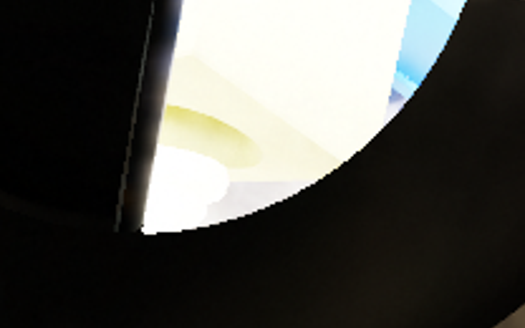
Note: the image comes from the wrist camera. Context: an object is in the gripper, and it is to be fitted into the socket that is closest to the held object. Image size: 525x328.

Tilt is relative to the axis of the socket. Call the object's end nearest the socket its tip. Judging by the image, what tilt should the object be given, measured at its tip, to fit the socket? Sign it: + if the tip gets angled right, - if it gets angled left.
10.1°
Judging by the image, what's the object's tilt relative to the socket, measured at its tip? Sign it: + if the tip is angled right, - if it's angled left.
-10.1°
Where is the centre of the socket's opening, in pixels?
[191, 137]
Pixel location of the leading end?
[162, 162]
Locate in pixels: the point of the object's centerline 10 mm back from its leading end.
[154, 216]
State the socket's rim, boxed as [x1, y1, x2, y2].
[123, 102, 262, 168]
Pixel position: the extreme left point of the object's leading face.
[96, 151]
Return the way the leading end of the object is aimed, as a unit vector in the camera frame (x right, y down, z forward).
[0.15, -0.93, 0.33]
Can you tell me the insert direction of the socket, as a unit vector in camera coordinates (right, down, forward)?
[0.32, -0.87, 0.37]
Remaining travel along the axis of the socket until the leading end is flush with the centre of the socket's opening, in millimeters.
6.3 mm
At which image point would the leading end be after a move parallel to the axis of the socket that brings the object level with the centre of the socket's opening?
[173, 132]
